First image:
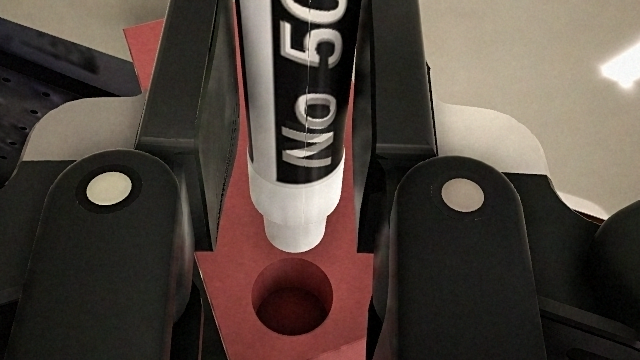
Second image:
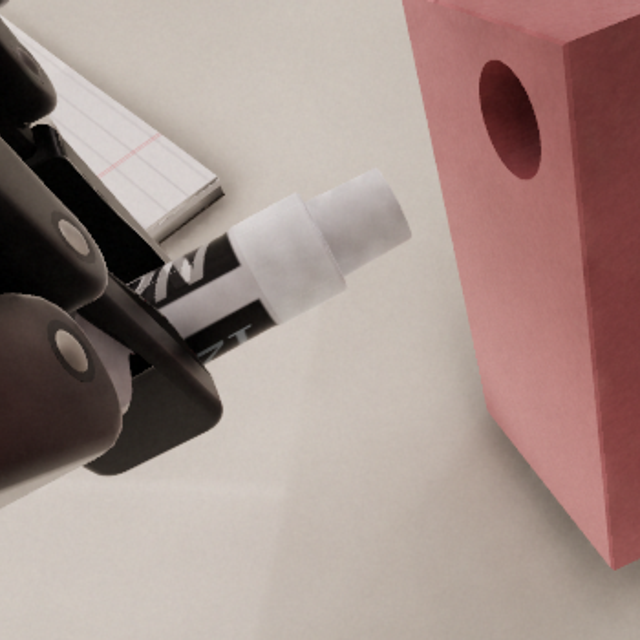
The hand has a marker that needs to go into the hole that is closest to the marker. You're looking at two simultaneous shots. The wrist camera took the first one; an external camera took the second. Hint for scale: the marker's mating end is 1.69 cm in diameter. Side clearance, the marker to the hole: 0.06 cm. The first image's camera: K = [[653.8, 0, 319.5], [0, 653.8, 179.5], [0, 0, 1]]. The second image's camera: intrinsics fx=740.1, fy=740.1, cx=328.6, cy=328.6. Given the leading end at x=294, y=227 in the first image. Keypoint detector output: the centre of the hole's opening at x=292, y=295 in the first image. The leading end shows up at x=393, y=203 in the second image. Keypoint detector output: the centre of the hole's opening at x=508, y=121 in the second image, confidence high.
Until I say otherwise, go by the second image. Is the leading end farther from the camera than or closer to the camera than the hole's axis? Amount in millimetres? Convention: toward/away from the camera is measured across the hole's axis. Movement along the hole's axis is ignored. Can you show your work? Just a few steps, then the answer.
The second image: leading end at x=393, y=203, hole at x=508, y=121
The first image: leading end at x=294, y=227, hole at x=292, y=295
Let g be the gap along the axis, d the offset away from the second image's camera, and s the offset downward in the second image
s ≈ 4.9 mm
In the second image it looks 19.7 mm out along the axis: 0.92 g + 0.39 d - 0.01 s = 19.7
In the first image it looks 0.2 mm across the axis (right is positive): 0.67 d - 0.74 s = 0.2
Solving: g = 19.0 mm, d = 5.7 mm
=> farther, 5.7 mm
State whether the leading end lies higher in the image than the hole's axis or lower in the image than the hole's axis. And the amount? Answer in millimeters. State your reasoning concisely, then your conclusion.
Leading end at x=393, y=203, hole at x=508, y=121
Gap along the axis ≈ 19.0 mm
Pushed straight in, it lands at x=505, y=158
Its miss has a component of 32.9 px down in the image
Scale that way ≈ 6.71 px/mm
Offset = 32.9 / 6.71 = 4.9 mm
=> lower, 4.9 mm
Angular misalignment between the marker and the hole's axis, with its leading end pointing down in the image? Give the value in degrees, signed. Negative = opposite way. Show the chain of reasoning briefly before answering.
Leading end at x=393, y=203
30 mm back along its center line: x=221, y=295
If it were straight, that would be at x=210, y=277
The difference has a component of 21.6 px down in the image
At about 6.62 px/mm, that's 21.6 / 6.62 = 3.3 mm
Its back end leans asin(3.3 / 30) = 6° that way, so its leading end points up in the image
=> -6
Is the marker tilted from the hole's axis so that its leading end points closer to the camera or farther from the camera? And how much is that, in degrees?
closer, 6°
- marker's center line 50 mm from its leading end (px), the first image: x=298, y=25
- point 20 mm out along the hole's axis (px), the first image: x=293, y=260
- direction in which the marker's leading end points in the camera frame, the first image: [-0.04, 0.63, 0.78]
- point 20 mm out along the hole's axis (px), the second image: x=383, y=171
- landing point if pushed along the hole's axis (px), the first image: x=293, y=263
